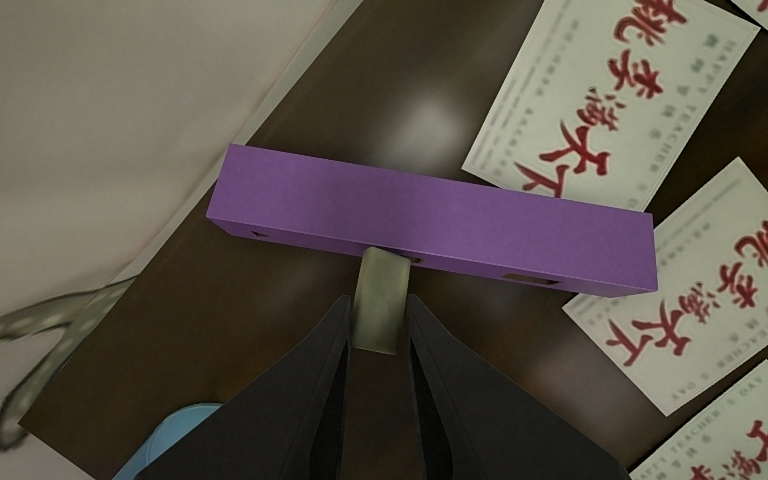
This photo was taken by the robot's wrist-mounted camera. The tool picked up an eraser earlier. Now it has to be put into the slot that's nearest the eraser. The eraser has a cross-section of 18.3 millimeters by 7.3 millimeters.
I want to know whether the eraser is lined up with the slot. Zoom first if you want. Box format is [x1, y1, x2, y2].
[290, 190, 480, 380]
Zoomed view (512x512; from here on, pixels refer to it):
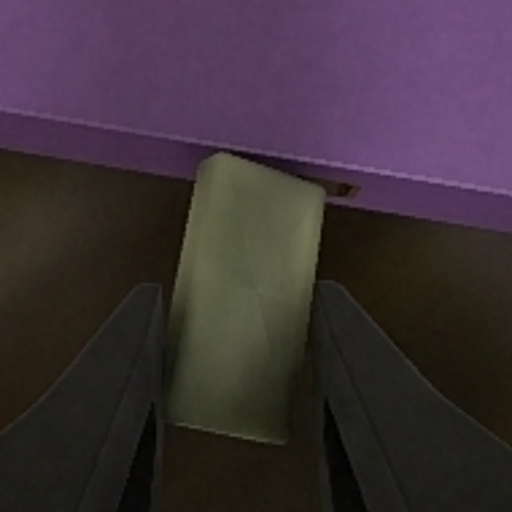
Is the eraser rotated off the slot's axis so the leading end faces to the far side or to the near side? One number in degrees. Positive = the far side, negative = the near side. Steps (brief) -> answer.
If it were straight, the eraser would be seen about 76° from end-on
It's seen about 70° from end-on
Its back end leans 76 - 70 = 6° to the near side, so its leading end points to the far side
Answer: 6
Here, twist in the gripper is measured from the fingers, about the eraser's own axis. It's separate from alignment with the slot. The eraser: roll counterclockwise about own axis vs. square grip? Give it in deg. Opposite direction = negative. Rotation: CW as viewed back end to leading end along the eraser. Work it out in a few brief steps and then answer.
Across its leading end, its midline runs from (207,153) to (317,190)
Square in the fingers, that would run from (201,162) to (327,182)
So it's rolled about 27° clockwise
Answer: -27
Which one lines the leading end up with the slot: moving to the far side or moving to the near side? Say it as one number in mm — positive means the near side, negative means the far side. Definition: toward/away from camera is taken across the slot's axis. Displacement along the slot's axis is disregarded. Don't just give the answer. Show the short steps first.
Leading end at (264,172), slot at (284,181)
Gap along the axis ≈ 1.4 mm
Pushed straight in, it lands at (265,163)
Its miss has a component of 14.6 px to the near side
Scale that way ≈ 1.61 px/mm
Offset = 14.6 / 1.61 = 9.1 mm
Answer: -9.1
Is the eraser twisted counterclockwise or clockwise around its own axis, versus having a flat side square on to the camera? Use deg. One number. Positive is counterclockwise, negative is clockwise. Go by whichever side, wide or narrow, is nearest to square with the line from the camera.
-26
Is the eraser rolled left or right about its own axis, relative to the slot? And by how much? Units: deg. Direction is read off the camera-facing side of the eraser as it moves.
Right, 24 deg
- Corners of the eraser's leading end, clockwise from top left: (197,159), (219,146), (330,185), (304,195)
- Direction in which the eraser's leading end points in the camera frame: [0.16, -0.91, 0.37]
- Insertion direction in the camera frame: [0.16, -0.95, 0.28]
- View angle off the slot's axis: 77 deg
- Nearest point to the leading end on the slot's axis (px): (283,189)
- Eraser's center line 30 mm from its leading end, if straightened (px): (230,386)
